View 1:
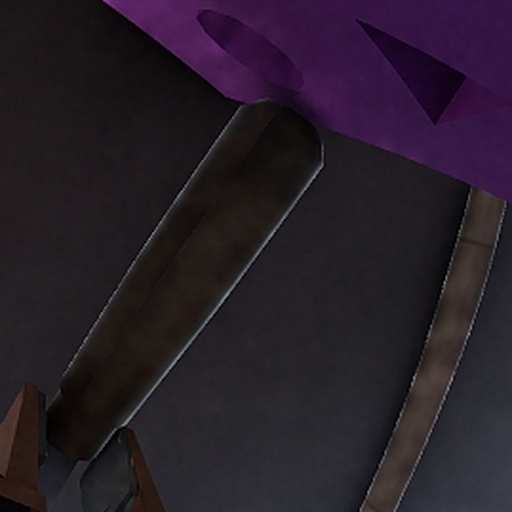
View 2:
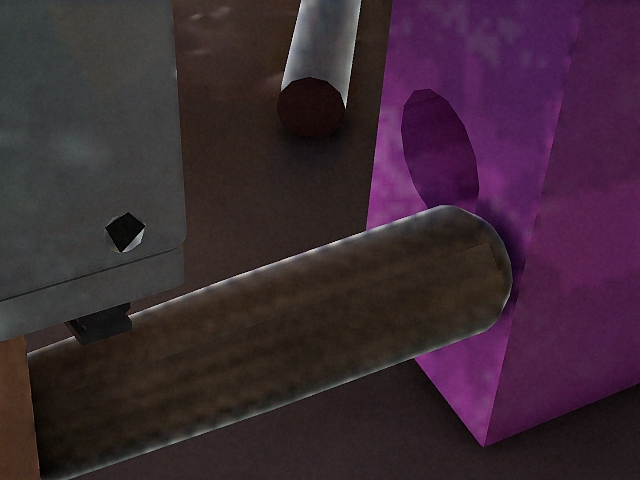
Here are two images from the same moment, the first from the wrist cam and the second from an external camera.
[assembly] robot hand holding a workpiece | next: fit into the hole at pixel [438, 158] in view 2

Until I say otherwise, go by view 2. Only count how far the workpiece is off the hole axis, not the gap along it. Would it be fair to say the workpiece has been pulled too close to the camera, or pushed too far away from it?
pulled
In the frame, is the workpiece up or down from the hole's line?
It's down from the line in the frame.
